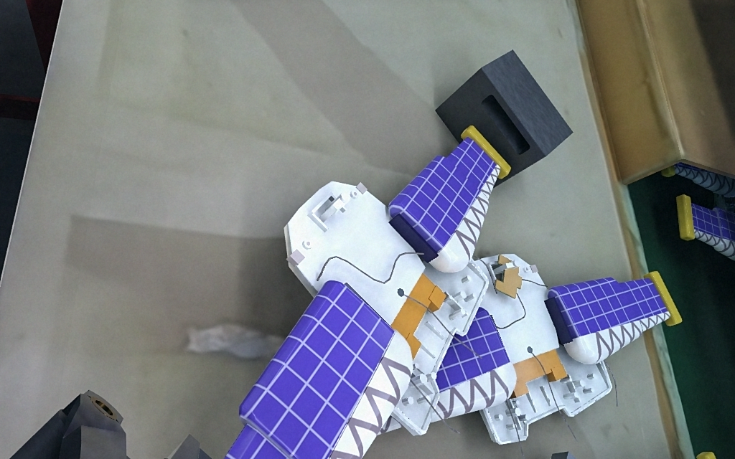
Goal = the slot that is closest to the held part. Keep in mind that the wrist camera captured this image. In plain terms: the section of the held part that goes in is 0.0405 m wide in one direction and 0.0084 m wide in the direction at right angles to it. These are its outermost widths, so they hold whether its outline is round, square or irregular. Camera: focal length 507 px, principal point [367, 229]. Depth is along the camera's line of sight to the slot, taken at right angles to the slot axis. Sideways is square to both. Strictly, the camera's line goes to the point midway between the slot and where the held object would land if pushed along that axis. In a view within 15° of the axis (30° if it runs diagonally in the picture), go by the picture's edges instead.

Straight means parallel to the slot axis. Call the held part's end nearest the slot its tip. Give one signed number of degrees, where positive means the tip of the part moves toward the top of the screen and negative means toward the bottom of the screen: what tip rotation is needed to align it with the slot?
-10

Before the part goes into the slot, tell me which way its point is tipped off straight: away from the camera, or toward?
Away

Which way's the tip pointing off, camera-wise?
Away from the camera.

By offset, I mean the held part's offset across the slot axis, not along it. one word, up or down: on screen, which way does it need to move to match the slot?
up

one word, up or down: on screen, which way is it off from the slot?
down

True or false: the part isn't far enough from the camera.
False

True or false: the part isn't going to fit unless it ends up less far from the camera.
True
